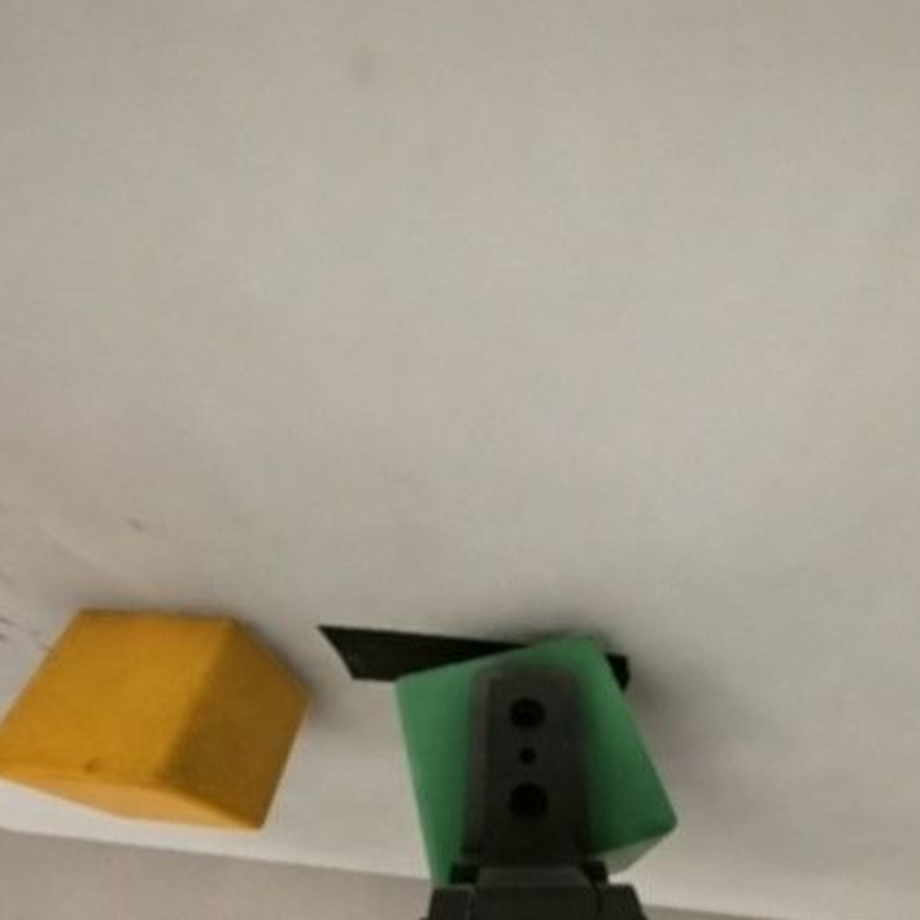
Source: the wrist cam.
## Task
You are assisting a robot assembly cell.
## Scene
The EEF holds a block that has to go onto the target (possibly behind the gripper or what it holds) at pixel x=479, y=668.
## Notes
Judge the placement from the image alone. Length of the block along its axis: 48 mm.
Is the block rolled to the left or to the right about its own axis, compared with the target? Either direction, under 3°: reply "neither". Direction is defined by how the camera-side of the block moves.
neither

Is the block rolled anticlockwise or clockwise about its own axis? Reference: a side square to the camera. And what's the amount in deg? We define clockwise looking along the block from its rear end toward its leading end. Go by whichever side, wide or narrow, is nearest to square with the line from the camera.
Clockwise, 7°

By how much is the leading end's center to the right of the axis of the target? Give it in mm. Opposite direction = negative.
+6.8

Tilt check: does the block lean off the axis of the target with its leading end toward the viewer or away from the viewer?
Away

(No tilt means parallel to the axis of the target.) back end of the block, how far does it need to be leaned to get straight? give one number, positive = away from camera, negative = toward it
+4°

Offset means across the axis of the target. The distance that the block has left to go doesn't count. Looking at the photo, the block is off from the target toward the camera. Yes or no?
Yes
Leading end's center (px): (499, 700)
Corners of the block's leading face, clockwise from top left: (391, 675), (594, 628), (572, 717), (424, 756)
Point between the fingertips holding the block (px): (521, 744)
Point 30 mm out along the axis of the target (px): (461, 766)
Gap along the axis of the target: 12.6 mm
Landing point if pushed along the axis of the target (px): (505, 660)
